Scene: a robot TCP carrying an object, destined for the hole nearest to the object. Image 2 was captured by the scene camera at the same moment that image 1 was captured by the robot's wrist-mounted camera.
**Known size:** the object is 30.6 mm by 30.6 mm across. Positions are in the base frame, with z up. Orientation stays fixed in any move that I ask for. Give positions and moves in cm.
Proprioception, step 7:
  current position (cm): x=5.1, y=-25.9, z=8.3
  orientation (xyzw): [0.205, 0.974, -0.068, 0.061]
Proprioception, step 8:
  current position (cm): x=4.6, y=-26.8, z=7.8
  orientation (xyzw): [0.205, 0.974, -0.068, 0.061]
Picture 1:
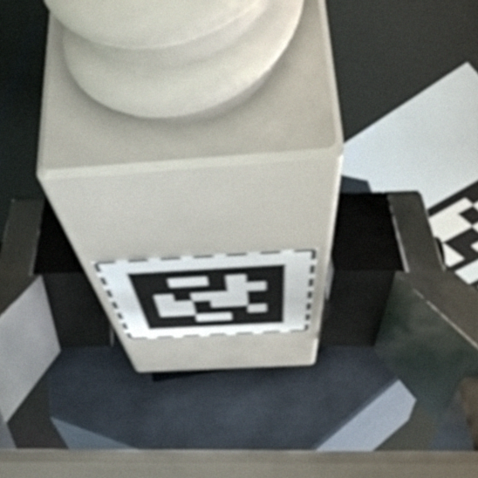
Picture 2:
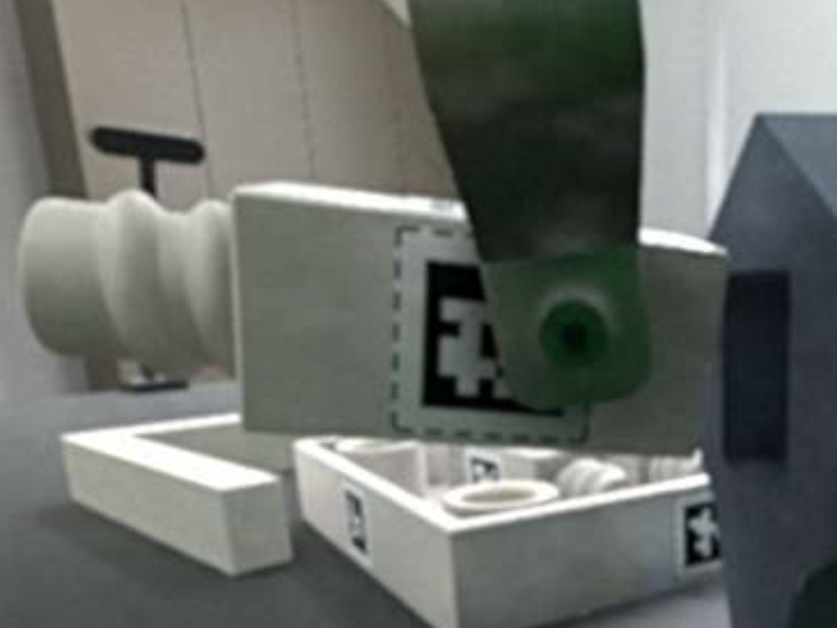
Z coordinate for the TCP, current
7.8
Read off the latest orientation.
[0.205, 0.974, -0.068, 0.061]
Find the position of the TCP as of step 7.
x=5.1, y=-25.9, z=8.3
